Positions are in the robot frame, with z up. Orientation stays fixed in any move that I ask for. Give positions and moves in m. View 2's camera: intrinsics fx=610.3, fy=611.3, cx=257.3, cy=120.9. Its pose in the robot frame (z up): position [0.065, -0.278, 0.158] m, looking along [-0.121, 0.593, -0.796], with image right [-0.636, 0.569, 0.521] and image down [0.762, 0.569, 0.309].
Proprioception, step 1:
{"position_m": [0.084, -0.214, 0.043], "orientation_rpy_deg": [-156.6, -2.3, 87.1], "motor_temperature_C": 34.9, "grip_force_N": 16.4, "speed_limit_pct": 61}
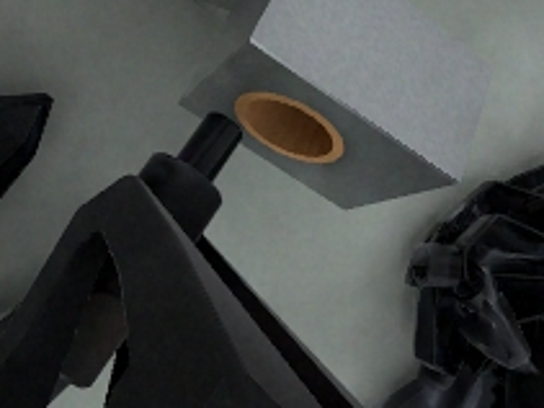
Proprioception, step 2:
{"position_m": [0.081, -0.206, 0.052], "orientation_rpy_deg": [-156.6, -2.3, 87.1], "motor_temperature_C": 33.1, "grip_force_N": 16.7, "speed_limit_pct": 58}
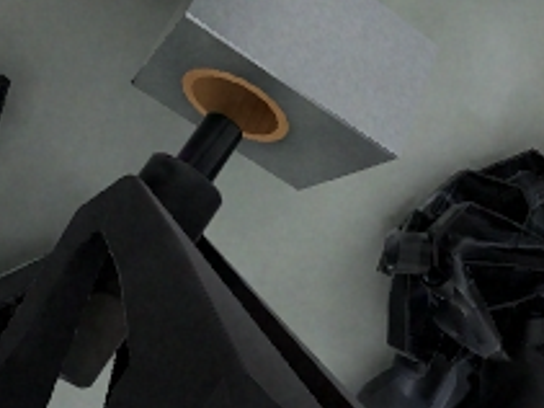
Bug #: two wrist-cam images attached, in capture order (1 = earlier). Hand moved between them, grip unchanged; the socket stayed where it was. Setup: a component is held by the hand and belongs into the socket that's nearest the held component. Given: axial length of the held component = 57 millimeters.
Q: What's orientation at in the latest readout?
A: [-156.6, -2.3, 87.1]

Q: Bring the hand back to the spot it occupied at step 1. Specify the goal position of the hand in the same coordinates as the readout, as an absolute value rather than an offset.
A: [0.084, -0.214, 0.043]
